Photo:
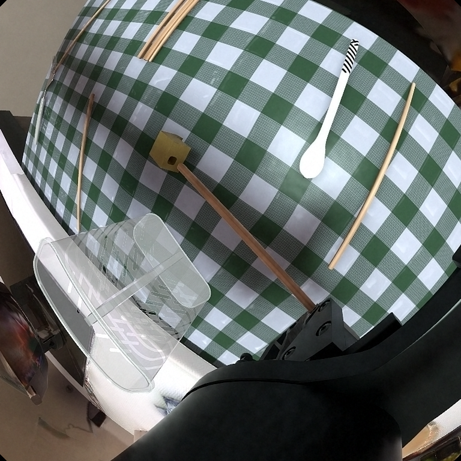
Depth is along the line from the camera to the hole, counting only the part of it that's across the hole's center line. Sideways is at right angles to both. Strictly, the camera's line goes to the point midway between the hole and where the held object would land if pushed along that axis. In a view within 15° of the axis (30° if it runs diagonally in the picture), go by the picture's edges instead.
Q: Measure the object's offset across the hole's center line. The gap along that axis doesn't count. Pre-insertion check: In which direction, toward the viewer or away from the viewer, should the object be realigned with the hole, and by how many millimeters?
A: Away from the viewer, 3.8 mm
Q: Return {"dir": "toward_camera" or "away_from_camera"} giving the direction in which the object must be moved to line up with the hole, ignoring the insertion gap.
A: {"dir": "away_from_camera"}
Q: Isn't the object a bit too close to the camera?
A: Yes
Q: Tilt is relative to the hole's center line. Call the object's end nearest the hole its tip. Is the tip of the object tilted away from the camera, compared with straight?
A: No
